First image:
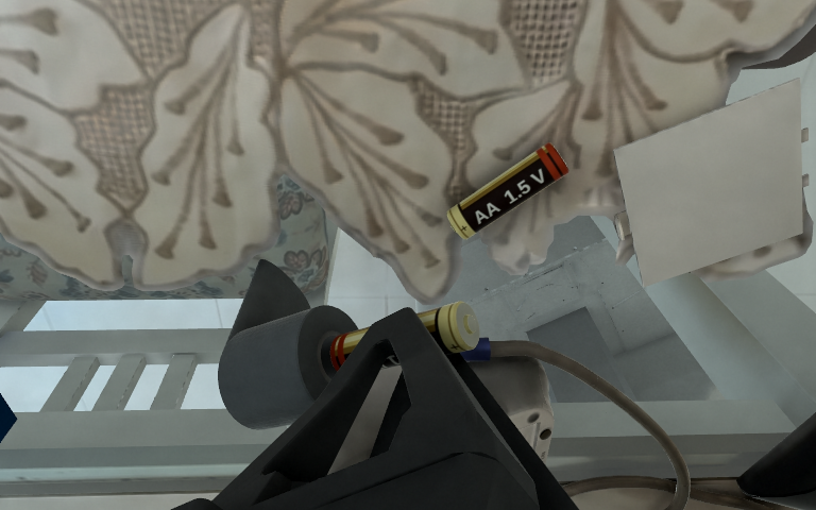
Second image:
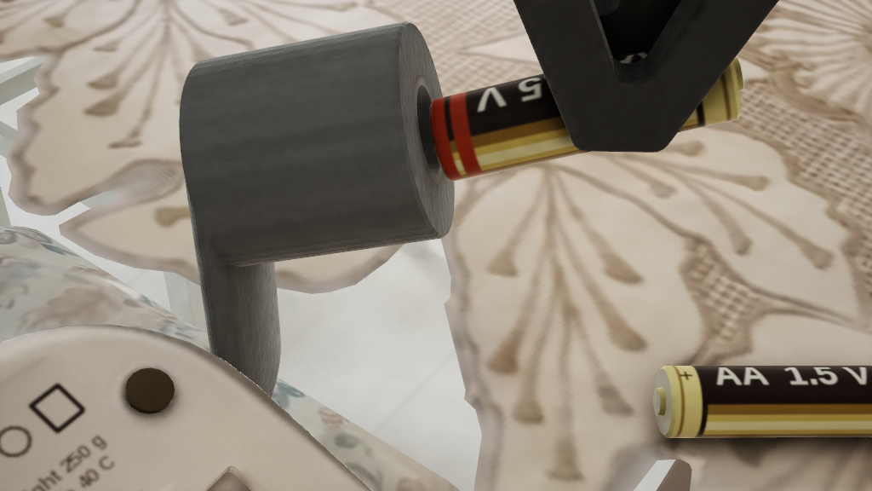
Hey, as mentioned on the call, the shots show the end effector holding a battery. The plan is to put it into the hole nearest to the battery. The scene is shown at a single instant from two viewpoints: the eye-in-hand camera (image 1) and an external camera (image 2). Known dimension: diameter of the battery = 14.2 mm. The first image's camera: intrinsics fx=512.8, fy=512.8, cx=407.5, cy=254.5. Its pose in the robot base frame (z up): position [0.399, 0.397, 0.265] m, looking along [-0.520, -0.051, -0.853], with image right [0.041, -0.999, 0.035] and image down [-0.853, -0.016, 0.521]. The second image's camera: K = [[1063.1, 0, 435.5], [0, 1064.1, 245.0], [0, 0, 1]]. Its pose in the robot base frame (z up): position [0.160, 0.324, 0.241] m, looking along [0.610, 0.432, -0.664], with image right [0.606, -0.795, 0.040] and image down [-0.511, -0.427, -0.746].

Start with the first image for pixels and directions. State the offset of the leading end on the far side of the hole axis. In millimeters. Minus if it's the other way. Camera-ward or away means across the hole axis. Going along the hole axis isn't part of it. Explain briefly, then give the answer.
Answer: The first image: leading end at [343, 355], hole at [336, 358]
The second image: leading end at [439, 141], hole at [429, 130]
Let g be the gap along the axis, d the offset away from the first image's camera, and s the offset downward in the first image
s ≈ -0.2 mm
In the first image it looks 2.5 mm out along the axis: 0.78 g + 0.63 d = 2.5
In the second image it looks 2.1 mm across the axis (down is positive): 0.99 d - 0.14 s = 2.1
Solving: g = 1.5 mm, d = 2.1 mm
Answer: 2.1
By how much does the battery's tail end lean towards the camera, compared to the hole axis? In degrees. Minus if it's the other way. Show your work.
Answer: If it were straight, the battery would be seen about 52° from end-on
It's seen about 48° from end-on
Its tail end leans 52 - 48 = 4° nearer to the camera, so its leading end points further from the camera
Answer: 4
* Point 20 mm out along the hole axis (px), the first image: [384, 346]
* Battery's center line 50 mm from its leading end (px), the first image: [471, 323]
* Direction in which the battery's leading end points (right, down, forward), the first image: [-0.80, 0.29, 0.52]
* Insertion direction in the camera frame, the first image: [-0.83, 0.29, 0.47]
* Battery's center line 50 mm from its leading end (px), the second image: [740, 73]
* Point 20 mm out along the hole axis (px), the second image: [545, 110]
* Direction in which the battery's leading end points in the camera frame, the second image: [-0.96, 0.20, 0.21]
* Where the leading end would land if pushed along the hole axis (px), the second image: [430, 142]
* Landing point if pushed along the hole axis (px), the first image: [340, 356]
